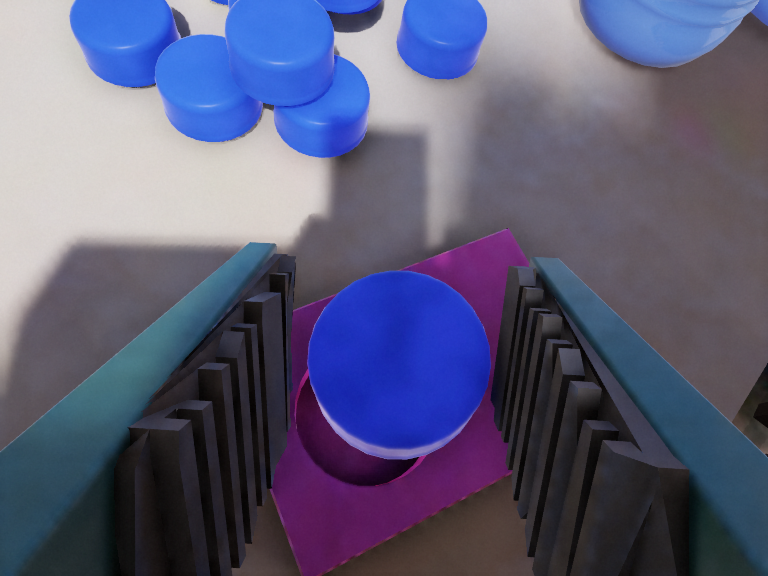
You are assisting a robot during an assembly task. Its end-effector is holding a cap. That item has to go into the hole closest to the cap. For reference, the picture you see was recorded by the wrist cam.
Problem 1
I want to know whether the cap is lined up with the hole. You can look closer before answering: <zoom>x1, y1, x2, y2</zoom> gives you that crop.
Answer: <zoom>230, 220, 570, 560</zoom>
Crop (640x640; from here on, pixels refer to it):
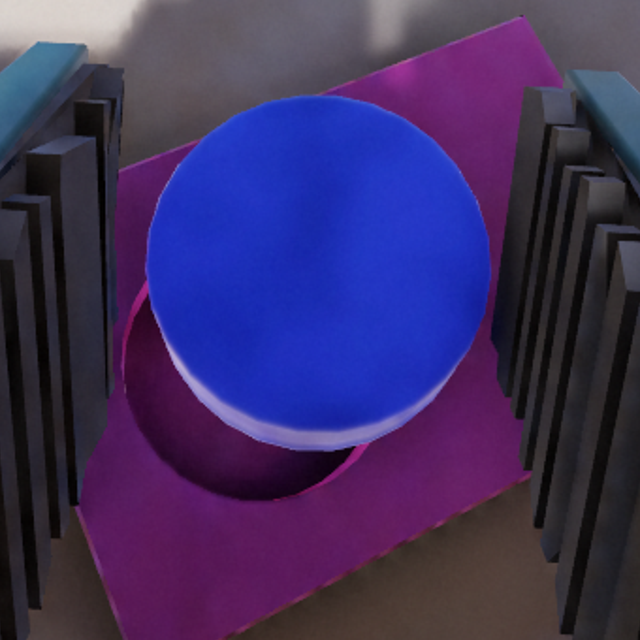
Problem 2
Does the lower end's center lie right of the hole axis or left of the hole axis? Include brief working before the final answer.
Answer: Lower end at x=314, y=286, hole at x=260, y=353
Gap along the axis ≈ 26.9 mm
Pushed straight in, it lands at x=280, y=335
Its miss has a component of 19.0 px right
Scale that way ≈ 8.39 px/mm
Offset = 19.0 / 8.39 = 2.3 mm
So: Right
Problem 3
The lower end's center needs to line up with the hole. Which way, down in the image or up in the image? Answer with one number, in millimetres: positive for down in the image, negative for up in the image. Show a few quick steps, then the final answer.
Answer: Lower end at x=314, y=286, hole at x=260, y=353
Gap along the axis ≈ 26.9 mm
Pushed straight in, it lands at x=280, y=335
Its miss has a component of 18.8 px up in the image
Scale that way ≈ 8.54 px/mm
Offset = 18.8 / 8.54 = 2.2 mm
So: 2.2
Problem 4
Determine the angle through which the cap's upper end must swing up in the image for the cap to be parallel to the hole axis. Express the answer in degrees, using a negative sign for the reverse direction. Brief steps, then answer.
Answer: Lower end at x=314, y=286
10 mm back along its center line: x=317, y=258
If it were straight, that would be at x=332, y=261
The difference has a component of 2.2 px up in the image
At about 11.7 px/mm, that's 2.2 / 11.7 = 0.2 mm
Its upper end leans asin(0.2 / 10) = 1° that way, so its lower end points down in the image
So: -1
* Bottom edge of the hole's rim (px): x=259, y=501
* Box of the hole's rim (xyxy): [122, 221, 394, 500]
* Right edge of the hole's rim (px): x=395, y=356
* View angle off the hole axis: 10°
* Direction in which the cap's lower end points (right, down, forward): [0.00, 0.39, 0.92]
